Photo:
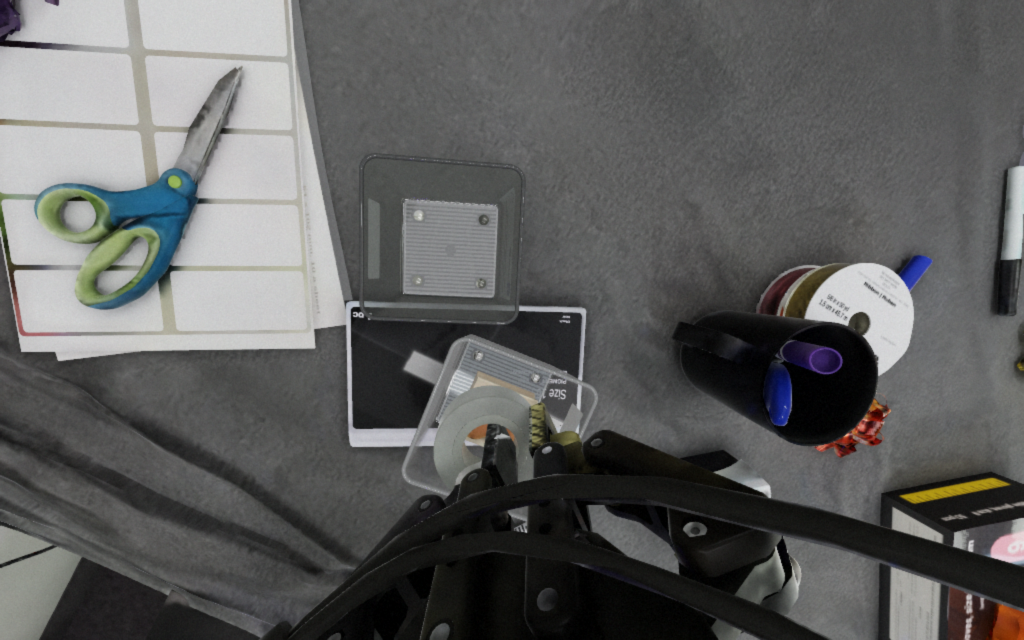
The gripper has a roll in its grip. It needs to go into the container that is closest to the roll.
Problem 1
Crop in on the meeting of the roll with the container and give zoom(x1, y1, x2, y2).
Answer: zoom(240, 260, 620, 640)
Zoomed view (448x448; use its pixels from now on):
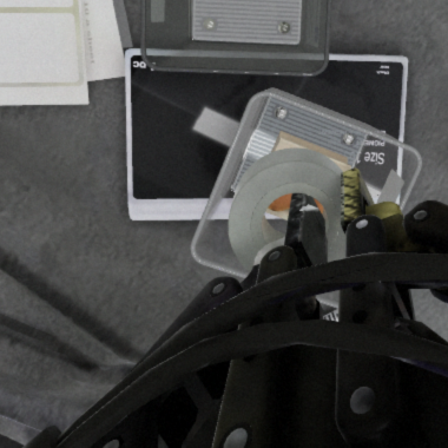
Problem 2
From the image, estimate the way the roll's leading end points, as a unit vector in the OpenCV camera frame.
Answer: [-0.09, -0.10, 0.99]
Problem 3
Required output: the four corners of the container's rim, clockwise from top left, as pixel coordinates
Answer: [257, 91], [423, 155], [354, 310], [189, 257]
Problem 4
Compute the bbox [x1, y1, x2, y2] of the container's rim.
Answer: [189, 91, 423, 310]
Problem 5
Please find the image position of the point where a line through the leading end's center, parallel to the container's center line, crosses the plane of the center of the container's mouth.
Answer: [291, 178]
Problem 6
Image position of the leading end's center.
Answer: [293, 206]
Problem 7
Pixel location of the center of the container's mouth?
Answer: [308, 205]
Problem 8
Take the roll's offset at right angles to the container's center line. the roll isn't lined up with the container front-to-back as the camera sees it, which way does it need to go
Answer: back, away from the camera
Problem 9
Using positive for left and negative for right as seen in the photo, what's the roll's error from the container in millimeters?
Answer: +6.9 mm
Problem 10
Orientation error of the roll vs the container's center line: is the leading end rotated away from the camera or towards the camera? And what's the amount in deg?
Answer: 2° away
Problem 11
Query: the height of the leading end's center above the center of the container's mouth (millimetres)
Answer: 32.7
